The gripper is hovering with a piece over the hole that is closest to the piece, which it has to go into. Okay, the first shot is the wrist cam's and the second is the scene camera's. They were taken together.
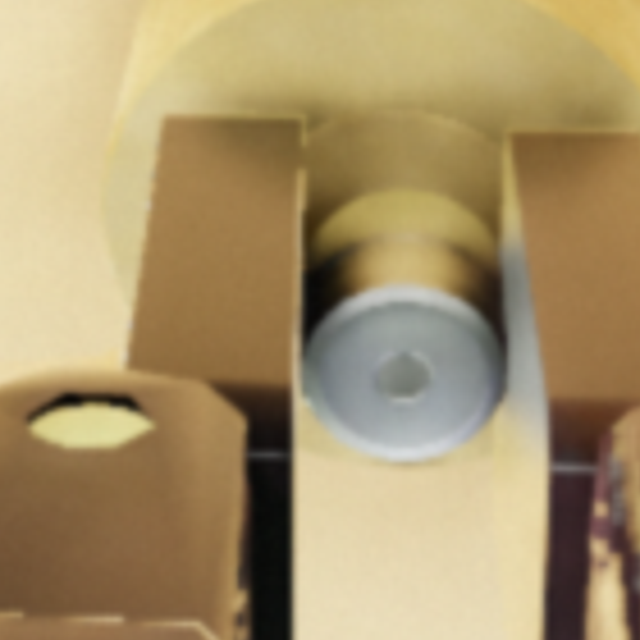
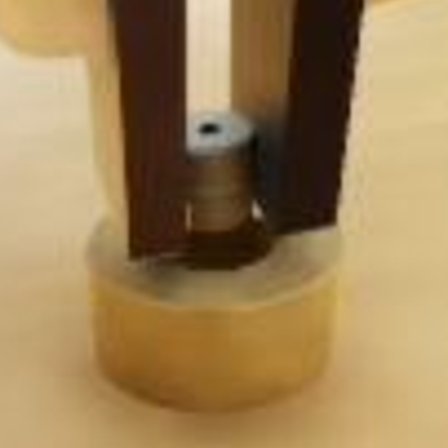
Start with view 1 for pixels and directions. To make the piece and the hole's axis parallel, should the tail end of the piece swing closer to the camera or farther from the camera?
farther

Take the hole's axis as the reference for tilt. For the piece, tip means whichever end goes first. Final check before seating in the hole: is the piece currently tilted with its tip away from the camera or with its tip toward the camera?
It is tilted with its tip 5° away from the camera.

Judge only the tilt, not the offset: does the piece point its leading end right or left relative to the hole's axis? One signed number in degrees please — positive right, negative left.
-2

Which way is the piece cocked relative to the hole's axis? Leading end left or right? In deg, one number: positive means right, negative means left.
-2

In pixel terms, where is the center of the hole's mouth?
(397, 233)

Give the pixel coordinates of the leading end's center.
(403, 276)

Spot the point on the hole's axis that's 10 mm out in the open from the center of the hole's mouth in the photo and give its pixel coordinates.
(387, 340)

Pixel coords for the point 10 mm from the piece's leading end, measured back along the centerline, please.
(403, 373)

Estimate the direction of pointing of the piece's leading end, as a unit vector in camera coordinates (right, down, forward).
[-0.04, -0.51, 0.86]

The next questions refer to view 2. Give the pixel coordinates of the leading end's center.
(210, 208)

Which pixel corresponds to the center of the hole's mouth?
(213, 239)

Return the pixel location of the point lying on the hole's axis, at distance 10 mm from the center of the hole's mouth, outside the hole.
(215, 161)

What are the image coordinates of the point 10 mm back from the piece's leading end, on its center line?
(209, 131)

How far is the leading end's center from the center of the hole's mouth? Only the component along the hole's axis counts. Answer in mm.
4 mm

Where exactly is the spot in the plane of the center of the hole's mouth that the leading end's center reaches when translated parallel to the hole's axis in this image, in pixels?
(209, 240)

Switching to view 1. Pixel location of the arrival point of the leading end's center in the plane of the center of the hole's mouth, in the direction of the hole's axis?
(407, 233)
